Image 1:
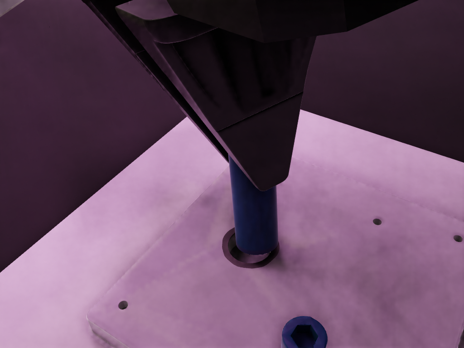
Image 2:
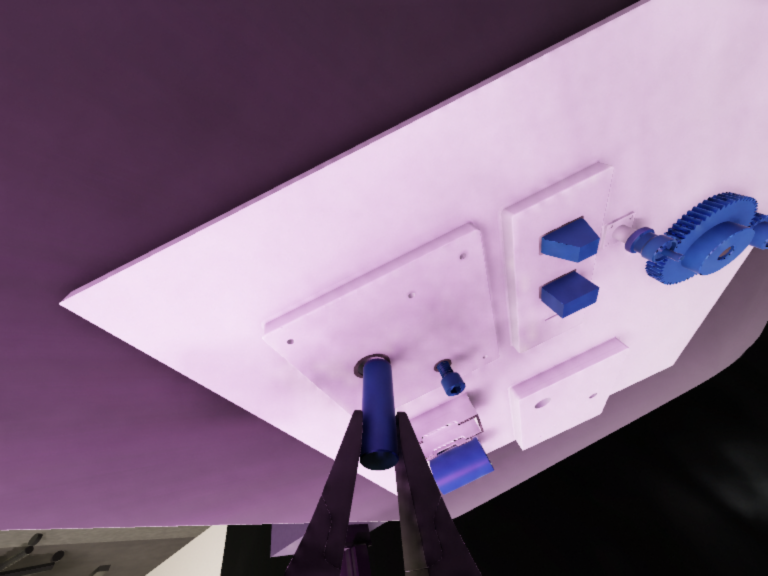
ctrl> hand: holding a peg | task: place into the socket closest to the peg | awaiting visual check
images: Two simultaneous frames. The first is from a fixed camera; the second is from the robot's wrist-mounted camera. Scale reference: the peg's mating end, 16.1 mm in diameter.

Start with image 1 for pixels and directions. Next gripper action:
Tilt the peg's tail end 3° right and 14° towards the camera, pivoting on its leading end. Move the peg 2.8 mm left and 0.9 mm away from the camera. Then slide it straight in.
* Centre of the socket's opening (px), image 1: (249, 245)
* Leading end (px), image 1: (257, 242)
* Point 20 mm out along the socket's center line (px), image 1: (249, 209)
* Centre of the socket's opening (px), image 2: (372, 366)
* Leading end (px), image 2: (377, 367)
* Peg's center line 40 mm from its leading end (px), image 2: (379, 438)
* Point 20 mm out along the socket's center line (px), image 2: (381, 397)
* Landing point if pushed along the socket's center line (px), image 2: (376, 364)
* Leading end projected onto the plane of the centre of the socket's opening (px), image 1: (257, 247)

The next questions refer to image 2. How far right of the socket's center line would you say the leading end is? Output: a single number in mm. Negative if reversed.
+2.6

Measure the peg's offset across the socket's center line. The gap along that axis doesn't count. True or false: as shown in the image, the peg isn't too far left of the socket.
True
